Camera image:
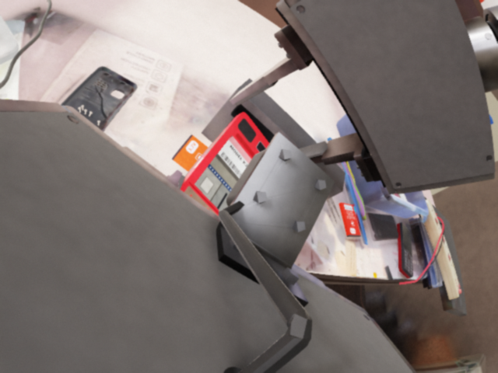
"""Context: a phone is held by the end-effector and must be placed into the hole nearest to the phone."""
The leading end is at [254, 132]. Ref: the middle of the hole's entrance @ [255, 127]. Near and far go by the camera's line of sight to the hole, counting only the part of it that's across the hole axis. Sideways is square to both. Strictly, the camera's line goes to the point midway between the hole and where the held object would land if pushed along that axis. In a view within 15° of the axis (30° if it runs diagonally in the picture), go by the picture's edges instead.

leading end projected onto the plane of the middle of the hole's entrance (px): [255, 131]
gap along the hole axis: 2.0 mm
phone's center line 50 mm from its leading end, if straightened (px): [232, 163]
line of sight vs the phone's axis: 38 degrees
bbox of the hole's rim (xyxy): [229, 102, 280, 150]
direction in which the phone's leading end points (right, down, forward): [0.36, -0.66, 0.66]
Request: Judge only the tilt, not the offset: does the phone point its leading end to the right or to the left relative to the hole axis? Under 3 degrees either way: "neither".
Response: neither
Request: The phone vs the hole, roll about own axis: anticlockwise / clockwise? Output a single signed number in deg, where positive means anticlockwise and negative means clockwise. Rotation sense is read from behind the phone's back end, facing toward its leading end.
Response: -12
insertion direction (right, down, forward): [0.37, -0.64, 0.67]
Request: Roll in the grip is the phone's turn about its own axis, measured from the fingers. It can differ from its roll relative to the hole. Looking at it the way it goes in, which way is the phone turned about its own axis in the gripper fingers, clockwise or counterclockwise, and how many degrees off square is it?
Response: 13° clockwise
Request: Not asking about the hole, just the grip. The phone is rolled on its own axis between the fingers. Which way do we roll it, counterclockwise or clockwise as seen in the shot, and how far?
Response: Counterclockwise, 13°
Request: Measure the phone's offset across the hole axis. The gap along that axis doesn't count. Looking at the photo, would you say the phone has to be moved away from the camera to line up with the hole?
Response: No
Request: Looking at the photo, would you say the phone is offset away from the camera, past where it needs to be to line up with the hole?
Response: Yes
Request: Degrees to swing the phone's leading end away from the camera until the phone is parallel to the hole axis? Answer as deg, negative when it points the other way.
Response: 1
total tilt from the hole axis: 1 degree
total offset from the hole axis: 4.9 mm
